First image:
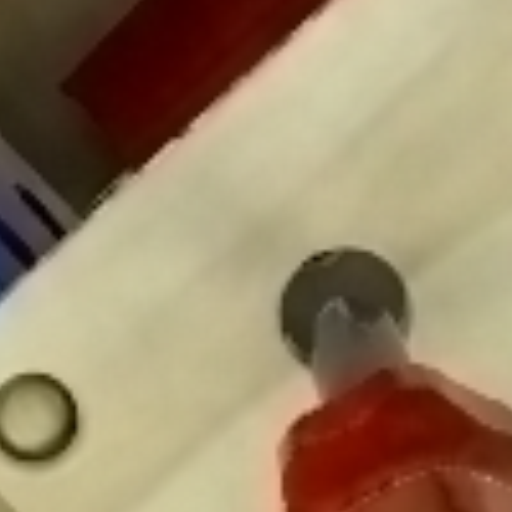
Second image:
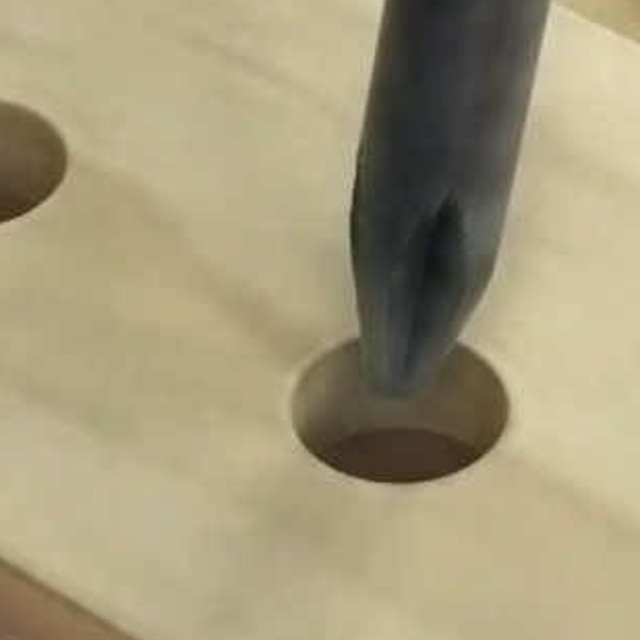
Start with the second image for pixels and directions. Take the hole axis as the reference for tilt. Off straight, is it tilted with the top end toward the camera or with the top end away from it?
Top away
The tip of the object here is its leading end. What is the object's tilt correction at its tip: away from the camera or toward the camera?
The tip needs 5° away from the camera.
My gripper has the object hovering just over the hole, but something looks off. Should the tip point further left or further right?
Further right.
